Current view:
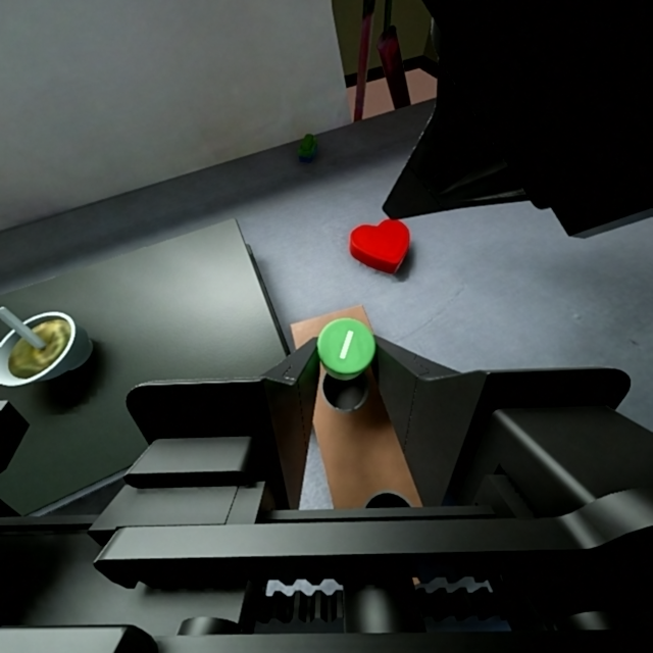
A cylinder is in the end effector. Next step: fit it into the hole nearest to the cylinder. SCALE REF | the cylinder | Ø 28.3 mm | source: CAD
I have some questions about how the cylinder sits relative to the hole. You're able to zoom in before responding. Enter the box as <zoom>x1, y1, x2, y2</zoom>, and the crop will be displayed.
<zoom>270, 300, 450, 480</zoom>
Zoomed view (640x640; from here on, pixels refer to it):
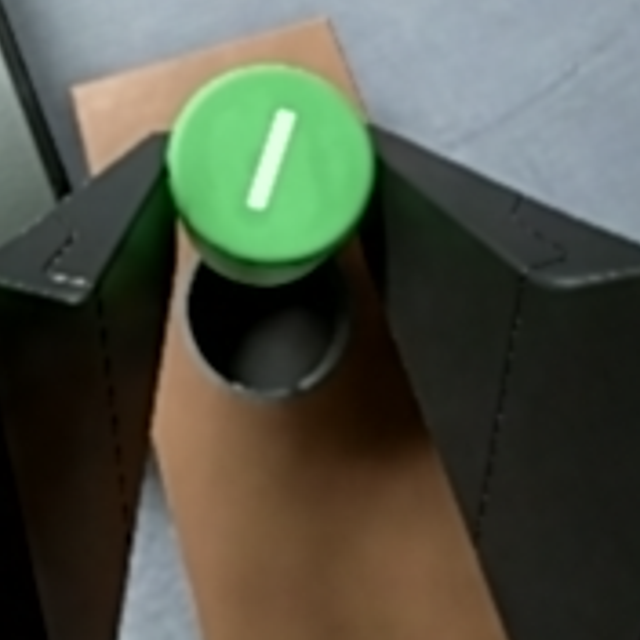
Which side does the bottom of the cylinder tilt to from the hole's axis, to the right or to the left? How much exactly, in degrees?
0°
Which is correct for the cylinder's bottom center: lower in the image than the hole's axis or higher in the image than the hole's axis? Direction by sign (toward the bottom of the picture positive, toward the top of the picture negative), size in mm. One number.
-17
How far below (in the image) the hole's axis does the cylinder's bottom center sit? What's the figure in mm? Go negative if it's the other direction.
-17
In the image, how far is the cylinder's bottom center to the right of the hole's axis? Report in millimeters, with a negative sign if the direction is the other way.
-1
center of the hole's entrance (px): (268, 305)
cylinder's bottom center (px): (261, 202)
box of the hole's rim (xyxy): [186, 224, 350, 395]
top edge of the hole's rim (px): (265, 223)
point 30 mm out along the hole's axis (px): (281, 287)
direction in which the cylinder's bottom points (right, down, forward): [0.03, 0.36, 0.93]
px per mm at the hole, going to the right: 5.6
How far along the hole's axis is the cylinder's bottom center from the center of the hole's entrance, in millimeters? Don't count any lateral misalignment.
Hard to tell when looking along the axis: about 6 to 20 mm. A side view would help.
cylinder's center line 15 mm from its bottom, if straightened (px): (265, 180)
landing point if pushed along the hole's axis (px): (258, 213)
